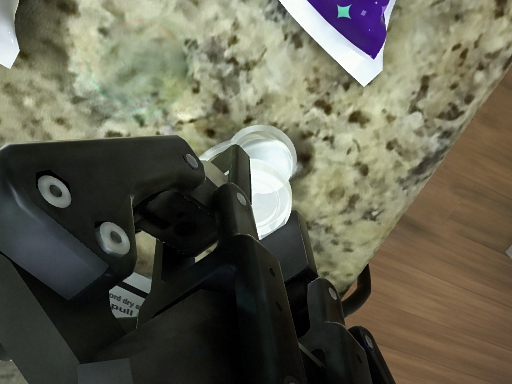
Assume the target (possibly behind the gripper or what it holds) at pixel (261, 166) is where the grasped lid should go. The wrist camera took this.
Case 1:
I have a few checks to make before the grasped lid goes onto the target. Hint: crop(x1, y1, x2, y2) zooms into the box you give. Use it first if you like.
crop(160, 120, 310, 270)
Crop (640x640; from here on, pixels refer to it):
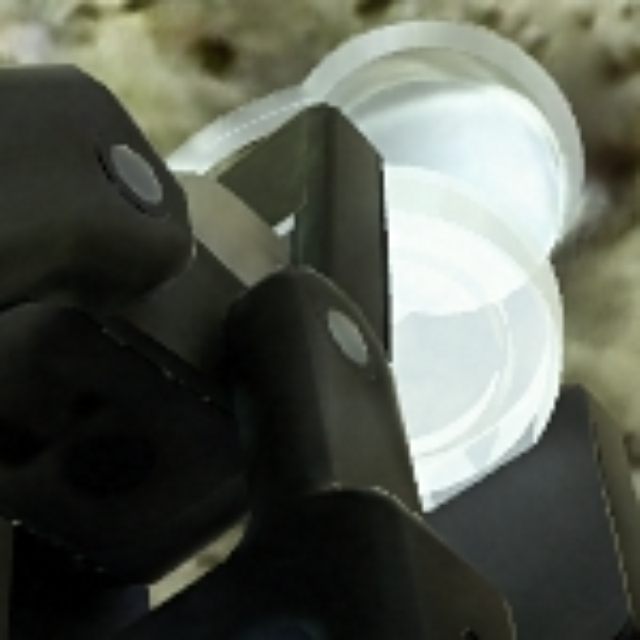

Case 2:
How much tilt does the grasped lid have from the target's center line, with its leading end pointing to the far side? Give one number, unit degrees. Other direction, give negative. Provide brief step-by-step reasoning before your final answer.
Leading end at (383, 324)
10 mm back along its center line: (379, 385)
If it were straight, that would be at (387, 381)
The difference has a component of 3.9 px to the far side
At about 10.18 px/mm, that's 3.9 / 10.18 = 0.4 mm
Its rear end leans asin(0.4 / 10) = 2° that way, so its leading end points to the near side
So: -2

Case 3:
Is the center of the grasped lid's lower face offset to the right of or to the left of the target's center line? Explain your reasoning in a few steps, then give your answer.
Leading end at (383, 324), target at (434, 200)
Gap along the axis ≈ 22.3 mm
Pushed straight on, it lands at (375, 218)
Its miss has a component of 60.8 px left
Scale that way ≈ 10.01 px/mm
Offset = 60.8 / 10.01 = 6.1 mm
So: Left

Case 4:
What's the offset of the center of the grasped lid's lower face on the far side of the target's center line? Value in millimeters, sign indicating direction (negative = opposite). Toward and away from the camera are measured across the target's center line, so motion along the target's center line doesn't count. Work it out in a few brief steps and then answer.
Leading end at (383, 324), target at (434, 200)
Gap along the axis ≈ 22.3 mm
Pushed straight on, it lands at (375, 218)
Its miss has a component of 12.0 px to the far side
Scale that way ≈ 9.07 px/mm
Offset = 12.0 / 9.07 = 1.3 mm
So: 1.3

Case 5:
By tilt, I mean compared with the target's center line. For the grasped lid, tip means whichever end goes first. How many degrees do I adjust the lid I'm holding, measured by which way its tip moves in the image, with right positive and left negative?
-4°

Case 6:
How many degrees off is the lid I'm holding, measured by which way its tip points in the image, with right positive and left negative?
4°

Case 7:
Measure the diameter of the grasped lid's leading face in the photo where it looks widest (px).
357 px

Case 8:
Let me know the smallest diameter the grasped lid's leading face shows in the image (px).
305 px

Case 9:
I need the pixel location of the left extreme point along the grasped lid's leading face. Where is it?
(205, 337)

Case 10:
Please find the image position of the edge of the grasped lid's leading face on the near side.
(363, 163)

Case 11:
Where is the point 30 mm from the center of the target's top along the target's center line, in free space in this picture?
(455, 346)

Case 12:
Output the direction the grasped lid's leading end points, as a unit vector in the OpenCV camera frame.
[0.02, -0.51, 0.86]
